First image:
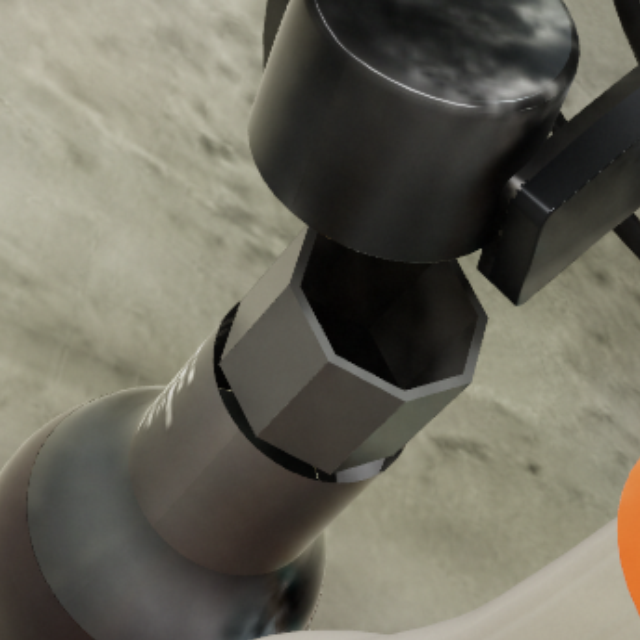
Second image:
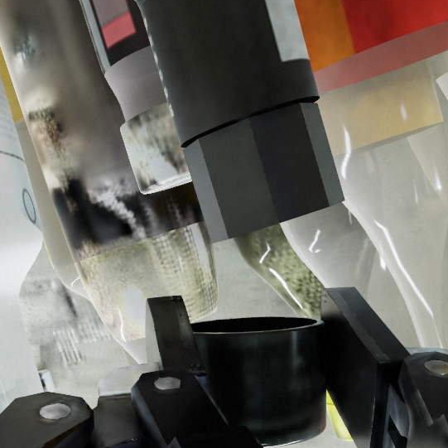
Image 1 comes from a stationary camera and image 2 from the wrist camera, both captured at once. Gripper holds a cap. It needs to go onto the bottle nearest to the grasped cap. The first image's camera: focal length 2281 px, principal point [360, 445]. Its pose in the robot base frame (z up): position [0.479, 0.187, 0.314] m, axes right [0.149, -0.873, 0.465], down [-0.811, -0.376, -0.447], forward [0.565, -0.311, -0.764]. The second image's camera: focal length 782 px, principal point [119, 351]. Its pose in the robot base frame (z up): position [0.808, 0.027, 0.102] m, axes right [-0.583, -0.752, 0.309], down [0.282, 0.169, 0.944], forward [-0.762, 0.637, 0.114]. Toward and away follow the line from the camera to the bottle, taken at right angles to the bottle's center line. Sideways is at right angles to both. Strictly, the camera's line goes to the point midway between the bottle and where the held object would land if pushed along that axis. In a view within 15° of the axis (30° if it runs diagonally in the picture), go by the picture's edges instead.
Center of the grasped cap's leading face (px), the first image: [381, 161]
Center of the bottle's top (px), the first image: [390, 300]
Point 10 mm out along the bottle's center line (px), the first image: [429, 260]
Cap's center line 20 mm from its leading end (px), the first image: [435, 34]
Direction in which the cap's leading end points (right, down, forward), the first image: [-0.30, 0.62, 0.73]
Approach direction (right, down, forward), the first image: [-0.46, 0.45, 0.76]
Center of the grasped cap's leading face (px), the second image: [247, 323]
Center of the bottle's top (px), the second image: [276, 222]
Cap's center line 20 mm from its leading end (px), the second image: [251, 412]
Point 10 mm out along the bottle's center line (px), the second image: [290, 268]
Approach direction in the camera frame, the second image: [-0.31, -0.94, -0.11]
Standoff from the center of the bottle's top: 19 mm
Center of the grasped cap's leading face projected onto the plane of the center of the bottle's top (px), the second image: [221, 240]
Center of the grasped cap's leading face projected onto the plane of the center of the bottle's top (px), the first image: [309, 244]
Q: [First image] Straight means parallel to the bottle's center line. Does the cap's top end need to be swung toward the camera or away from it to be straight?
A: The top end needs to be swung toward the camera.
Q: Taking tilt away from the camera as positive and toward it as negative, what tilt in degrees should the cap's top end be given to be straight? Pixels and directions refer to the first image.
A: -3°
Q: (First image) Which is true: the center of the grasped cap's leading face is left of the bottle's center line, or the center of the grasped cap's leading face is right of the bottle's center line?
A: Left
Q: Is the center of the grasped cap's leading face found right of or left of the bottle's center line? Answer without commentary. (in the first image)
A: Left
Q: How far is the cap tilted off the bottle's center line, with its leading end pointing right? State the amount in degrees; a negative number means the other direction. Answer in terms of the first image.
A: 14
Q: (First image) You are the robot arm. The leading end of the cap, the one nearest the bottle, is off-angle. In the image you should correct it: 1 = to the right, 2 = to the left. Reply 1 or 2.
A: 2
